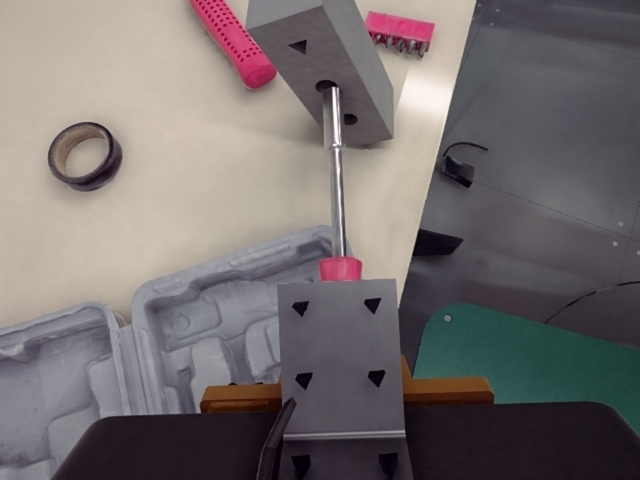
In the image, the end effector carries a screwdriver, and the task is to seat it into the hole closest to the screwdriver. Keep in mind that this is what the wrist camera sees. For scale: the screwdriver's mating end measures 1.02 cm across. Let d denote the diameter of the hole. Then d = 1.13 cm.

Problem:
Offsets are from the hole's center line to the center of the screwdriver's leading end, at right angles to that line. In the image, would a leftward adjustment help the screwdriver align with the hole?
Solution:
Yes
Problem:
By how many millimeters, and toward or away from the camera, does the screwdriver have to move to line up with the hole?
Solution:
2 mm toward the camera.
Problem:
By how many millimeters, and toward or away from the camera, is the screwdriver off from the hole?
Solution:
2 mm away from the camera.
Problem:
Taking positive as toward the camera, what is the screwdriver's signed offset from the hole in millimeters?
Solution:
-2 mm
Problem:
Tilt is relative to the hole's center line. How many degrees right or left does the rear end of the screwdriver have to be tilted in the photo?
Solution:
5° left.
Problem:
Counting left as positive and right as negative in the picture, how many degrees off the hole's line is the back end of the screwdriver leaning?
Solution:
-5°
